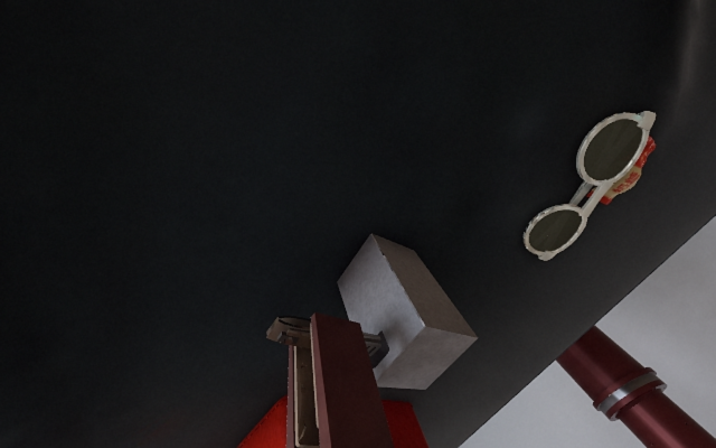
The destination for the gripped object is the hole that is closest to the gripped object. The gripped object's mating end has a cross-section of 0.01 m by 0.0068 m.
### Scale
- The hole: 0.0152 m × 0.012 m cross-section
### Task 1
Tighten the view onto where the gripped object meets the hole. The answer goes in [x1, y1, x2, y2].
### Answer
[310, 280, 430, 400]
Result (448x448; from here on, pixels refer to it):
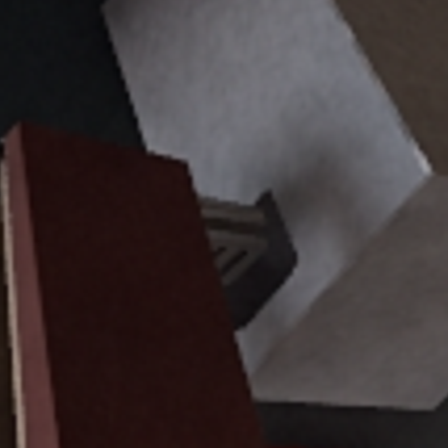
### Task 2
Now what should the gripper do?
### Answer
Twist the gripped object 5.8° anticlockwise, as seen from its back end. Then guide it straight in.
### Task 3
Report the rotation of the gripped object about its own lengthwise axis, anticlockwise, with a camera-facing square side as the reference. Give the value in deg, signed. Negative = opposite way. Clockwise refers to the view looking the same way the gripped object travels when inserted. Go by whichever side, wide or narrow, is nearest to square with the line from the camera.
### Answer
35.8
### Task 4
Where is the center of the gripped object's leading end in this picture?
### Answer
(247, 246)
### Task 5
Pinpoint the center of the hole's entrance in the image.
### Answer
(252, 260)
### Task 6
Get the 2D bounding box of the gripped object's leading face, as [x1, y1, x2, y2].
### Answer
[221, 206, 275, 287]
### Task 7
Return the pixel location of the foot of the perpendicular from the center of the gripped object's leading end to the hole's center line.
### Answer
(238, 258)
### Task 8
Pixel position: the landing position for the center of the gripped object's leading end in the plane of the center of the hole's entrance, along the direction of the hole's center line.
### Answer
(262, 248)
